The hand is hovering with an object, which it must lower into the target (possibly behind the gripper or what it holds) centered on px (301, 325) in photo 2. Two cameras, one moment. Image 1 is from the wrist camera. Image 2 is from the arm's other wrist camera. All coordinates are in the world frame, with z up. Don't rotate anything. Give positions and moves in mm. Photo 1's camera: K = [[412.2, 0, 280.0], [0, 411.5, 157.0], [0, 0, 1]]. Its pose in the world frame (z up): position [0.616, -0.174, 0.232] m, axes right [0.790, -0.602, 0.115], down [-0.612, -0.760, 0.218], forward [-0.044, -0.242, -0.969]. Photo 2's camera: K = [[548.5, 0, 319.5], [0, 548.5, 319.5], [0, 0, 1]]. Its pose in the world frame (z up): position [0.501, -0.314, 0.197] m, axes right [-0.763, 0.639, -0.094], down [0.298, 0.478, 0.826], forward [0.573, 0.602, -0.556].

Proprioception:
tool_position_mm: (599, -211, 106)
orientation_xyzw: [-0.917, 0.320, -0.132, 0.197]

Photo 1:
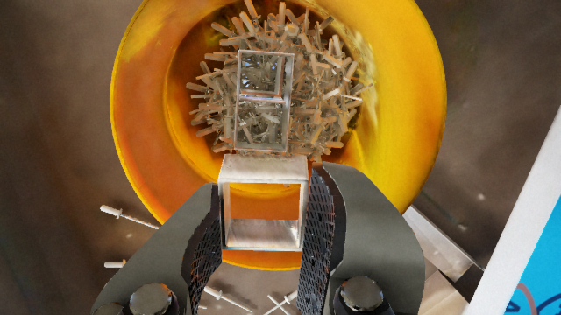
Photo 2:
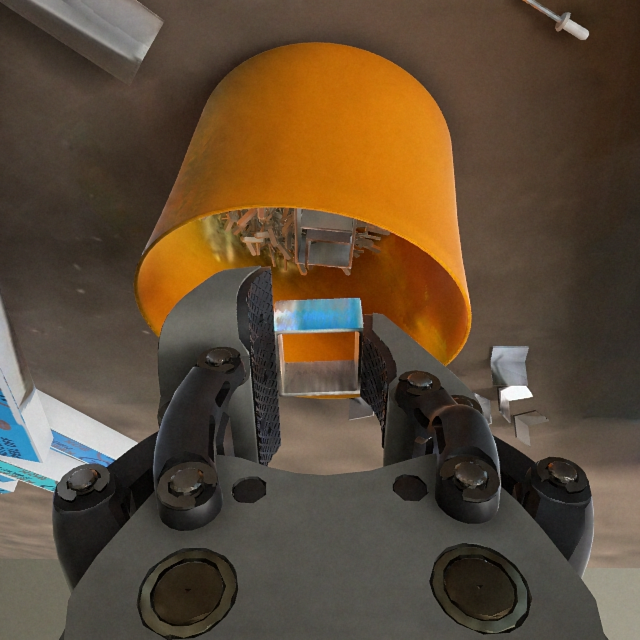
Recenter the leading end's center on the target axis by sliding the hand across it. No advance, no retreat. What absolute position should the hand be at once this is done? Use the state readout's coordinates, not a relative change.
(619, -199, 106)

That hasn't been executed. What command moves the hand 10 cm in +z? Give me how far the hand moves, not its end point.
(0, 0, 100)
